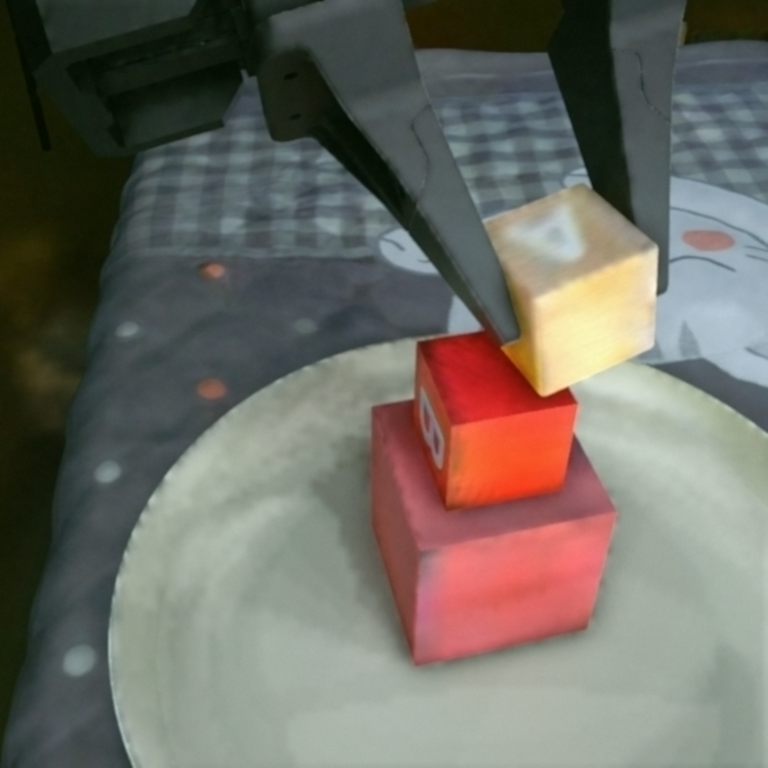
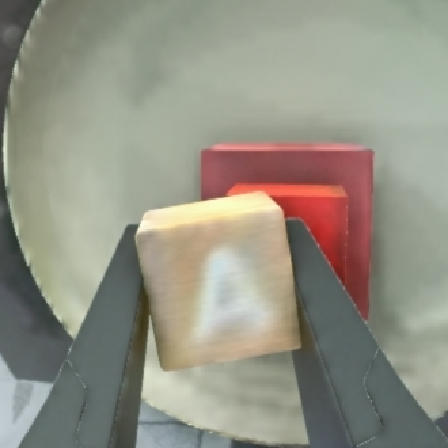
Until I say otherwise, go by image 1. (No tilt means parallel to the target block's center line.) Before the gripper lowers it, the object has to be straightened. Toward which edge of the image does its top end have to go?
Right
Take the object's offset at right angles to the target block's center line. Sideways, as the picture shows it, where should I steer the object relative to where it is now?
Further left
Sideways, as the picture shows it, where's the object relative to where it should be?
Too far right
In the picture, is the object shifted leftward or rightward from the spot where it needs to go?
It's shifted rightward.
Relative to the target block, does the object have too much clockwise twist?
No.
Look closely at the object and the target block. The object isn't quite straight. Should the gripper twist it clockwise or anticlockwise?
clockwise
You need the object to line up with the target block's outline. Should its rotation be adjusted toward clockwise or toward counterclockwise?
It should be adjusted toward clockwise.
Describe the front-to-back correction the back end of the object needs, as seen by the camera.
Leaning away from the camera
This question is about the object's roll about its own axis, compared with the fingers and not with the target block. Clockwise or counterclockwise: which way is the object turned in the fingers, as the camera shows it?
counterclockwise
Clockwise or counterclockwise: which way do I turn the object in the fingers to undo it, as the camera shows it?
clockwise
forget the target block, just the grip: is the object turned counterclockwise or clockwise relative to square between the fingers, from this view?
counterclockwise
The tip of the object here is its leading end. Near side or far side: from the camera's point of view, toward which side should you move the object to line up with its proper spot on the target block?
Near side
